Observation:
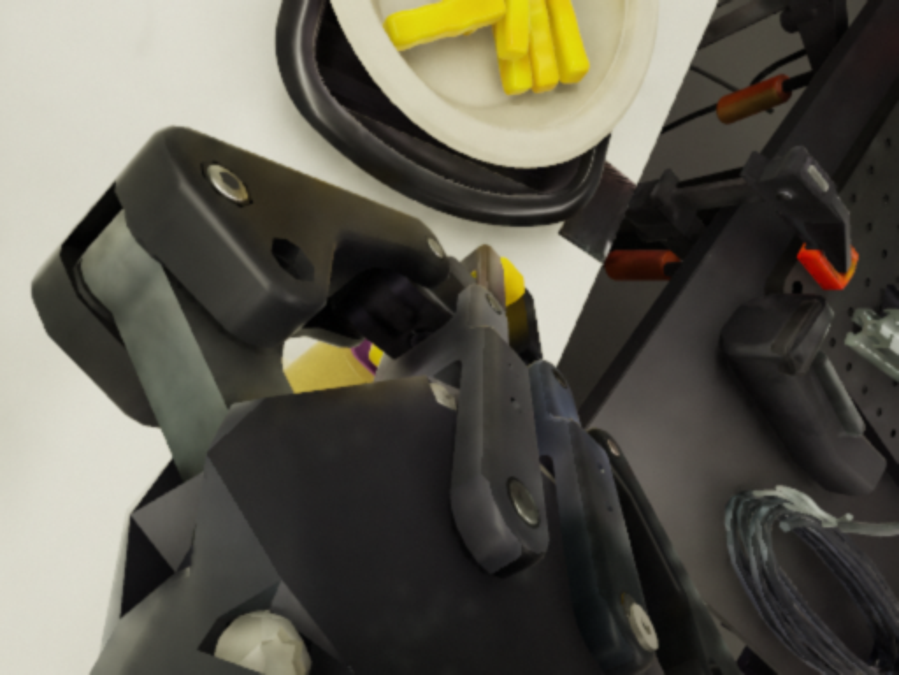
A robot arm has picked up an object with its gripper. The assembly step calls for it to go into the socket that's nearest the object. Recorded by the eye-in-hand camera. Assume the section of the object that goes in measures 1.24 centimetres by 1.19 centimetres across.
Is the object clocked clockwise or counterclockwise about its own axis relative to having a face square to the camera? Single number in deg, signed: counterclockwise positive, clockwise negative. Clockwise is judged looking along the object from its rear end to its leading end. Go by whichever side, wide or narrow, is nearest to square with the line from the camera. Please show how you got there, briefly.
Across its leading end, its midline runs from (368, 347) to (392, 368)
Square to the camera, that would run from (371, 343) to (389, 372)
So it's rolled about 28° counterclockwise
So: 28
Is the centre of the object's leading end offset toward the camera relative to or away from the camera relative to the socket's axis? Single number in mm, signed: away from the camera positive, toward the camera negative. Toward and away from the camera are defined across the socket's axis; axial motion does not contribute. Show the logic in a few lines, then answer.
Leading end at (380, 358), socket at (371, 356)
Gap along the axis ≈ 4.9 mm
Pushed straight in, it lands at (369, 366)
Its miss has a component of 7.6 px toward the camera
Scale that way ≈ 1.36 px/mm
Offset = 7.6 / 1.36 = 5.6 mm
So: -5.6
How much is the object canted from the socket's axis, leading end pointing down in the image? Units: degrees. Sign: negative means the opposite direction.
-4
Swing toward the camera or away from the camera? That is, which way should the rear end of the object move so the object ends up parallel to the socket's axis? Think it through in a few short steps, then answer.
If it were straight, the object would be seen about 65° from end-on
It's seen about 53° from end-on
Its rear end leans 65 - 53 = 12° toward the camera, so its leading end points away from the camera
So: away
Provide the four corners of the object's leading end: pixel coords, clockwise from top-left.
(372, 336), (395, 357), (388, 380), (364, 359)
